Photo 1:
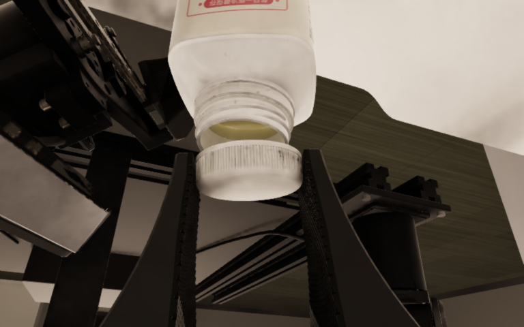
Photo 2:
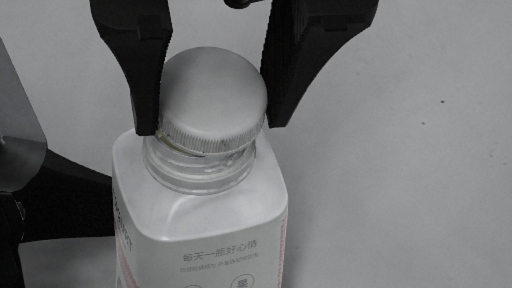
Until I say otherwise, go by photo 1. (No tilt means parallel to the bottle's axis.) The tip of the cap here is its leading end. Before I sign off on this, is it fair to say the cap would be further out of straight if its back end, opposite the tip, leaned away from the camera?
Yes
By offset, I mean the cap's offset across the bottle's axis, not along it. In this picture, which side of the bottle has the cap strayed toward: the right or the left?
It has strayed toward the right.
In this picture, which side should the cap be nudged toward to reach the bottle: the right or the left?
It should be nudged toward the left.
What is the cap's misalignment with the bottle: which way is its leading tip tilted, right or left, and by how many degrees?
Left, 5 degrees
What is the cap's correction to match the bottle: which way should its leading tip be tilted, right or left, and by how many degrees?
Right, 5 degrees
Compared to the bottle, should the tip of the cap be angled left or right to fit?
Right.
